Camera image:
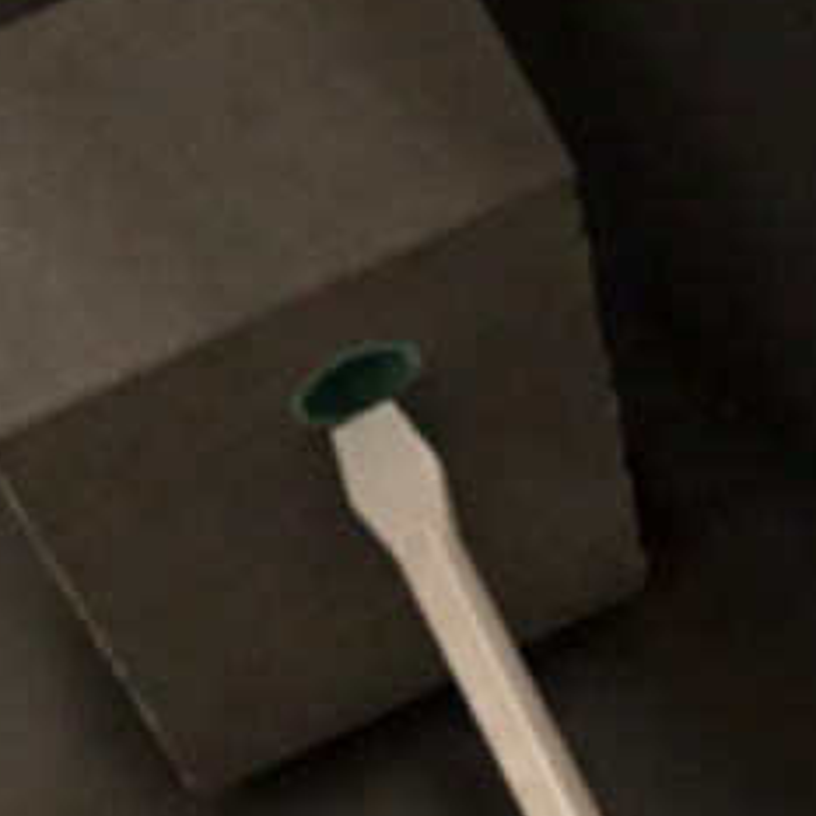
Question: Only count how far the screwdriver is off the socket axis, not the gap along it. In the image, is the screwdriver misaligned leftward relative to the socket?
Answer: Yes

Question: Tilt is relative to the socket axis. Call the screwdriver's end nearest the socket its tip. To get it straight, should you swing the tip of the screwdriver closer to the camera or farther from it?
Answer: closer

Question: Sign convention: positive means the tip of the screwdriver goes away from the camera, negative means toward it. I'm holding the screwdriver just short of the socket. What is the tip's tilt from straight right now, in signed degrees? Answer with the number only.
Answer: 2

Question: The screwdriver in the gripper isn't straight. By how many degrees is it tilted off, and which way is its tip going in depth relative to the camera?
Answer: 2°, tip away from the camera

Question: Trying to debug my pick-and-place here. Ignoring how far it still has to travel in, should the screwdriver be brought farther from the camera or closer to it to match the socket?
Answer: Closer
